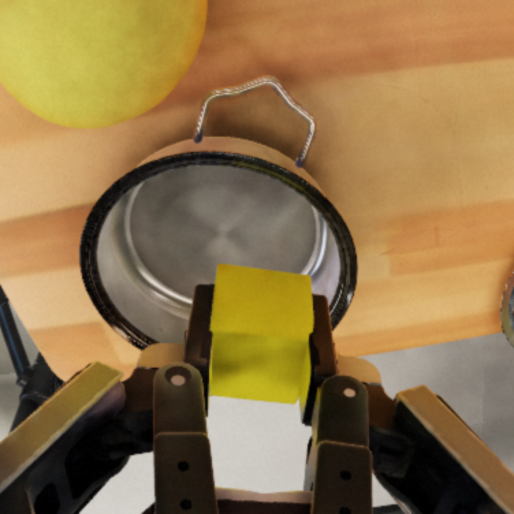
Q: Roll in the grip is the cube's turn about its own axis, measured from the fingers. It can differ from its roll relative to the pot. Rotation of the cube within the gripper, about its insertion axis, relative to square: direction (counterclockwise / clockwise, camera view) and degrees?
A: clockwise, 3°

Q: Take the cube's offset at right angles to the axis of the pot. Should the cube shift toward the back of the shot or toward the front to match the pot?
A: Toward the back

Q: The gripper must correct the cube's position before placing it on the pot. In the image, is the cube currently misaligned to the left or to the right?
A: To the right

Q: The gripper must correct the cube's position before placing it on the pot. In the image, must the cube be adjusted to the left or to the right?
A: To the left
